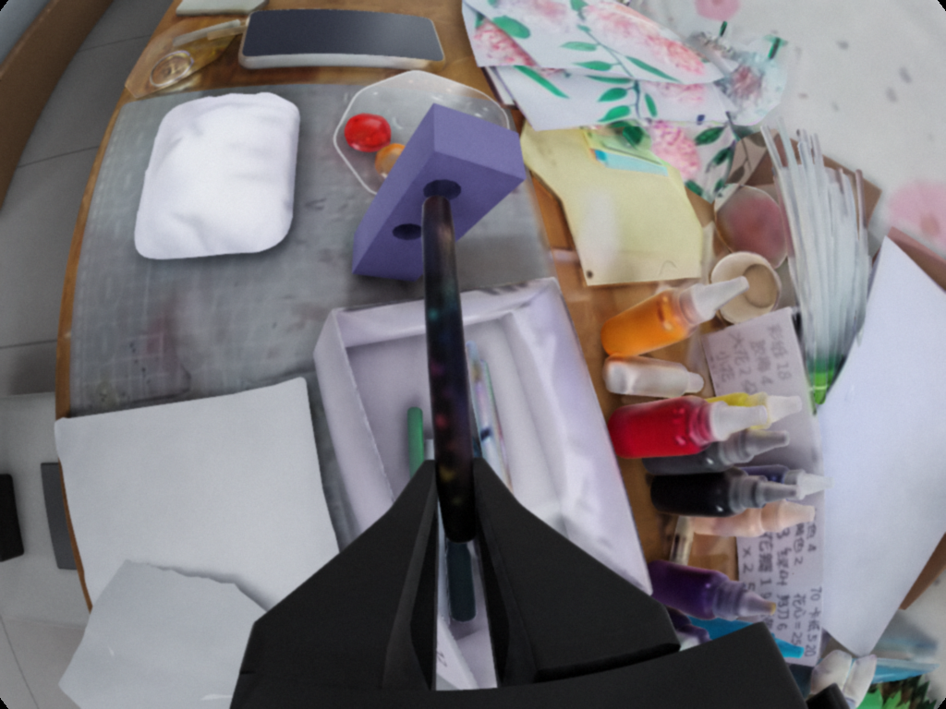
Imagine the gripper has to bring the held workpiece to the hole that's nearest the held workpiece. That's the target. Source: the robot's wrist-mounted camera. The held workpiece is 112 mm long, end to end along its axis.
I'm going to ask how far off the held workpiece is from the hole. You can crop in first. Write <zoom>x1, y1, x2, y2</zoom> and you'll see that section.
<zoom>340, 150, 530, 340</zoom>
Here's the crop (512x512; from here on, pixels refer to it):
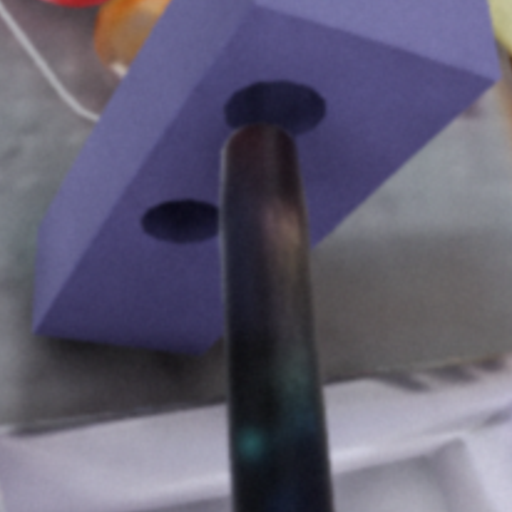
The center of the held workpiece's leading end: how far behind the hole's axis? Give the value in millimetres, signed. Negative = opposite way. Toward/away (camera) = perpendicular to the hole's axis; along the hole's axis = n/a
-4.4
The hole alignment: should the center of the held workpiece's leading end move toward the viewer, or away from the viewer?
Away
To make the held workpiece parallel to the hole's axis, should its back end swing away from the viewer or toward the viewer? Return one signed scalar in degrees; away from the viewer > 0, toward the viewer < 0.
0
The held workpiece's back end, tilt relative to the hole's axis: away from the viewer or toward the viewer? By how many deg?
0 degrees
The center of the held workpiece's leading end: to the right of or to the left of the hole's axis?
Left
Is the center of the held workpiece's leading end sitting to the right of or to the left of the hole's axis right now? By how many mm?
Left, 2.2 mm
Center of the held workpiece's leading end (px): [259, 134]
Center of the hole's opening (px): [274, 111]
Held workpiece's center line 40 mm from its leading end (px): [276, 421]
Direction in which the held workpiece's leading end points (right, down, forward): [-0.09, -0.97, 0.22]
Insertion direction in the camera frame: [-0.07, -0.97, 0.22]
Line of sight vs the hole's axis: 54 degrees
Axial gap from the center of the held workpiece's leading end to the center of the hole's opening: 6.9 mm
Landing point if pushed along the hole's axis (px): [257, 93]
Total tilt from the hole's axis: 1 degree
